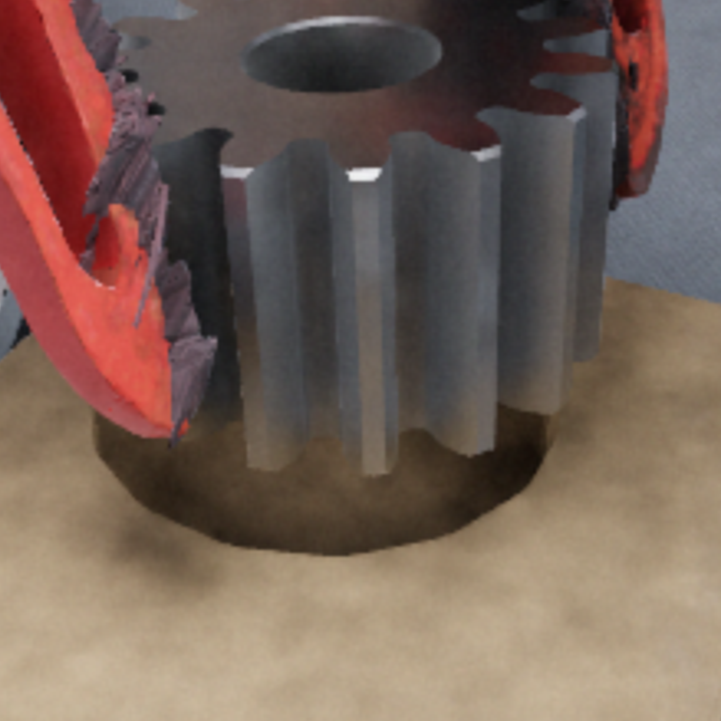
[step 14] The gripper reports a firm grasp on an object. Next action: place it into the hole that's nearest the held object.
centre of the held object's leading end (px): (352, 330)
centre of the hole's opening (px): (323, 392)
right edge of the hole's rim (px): (560, 393)
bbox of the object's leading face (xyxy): [111, 217, 599, 479]
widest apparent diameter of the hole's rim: 470 px
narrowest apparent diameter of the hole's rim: 288 px
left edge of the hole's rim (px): (88, 392)
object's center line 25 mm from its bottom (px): (340, 57)
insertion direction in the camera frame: [0.01, 0.79, 0.61]
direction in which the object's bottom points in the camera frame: [0.06, 0.82, 0.56]
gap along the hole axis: 10 mm
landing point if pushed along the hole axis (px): (351, 418)

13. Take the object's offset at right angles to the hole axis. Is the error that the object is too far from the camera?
No

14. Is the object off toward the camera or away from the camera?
toward the camera

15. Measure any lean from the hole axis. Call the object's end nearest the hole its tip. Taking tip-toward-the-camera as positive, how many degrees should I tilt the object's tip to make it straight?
-3 degrees

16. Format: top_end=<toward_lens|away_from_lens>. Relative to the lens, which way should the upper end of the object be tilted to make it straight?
top_end=toward_lens

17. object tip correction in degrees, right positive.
-3

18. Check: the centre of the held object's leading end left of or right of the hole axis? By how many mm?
right, 3 mm

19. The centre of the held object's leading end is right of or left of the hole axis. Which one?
right
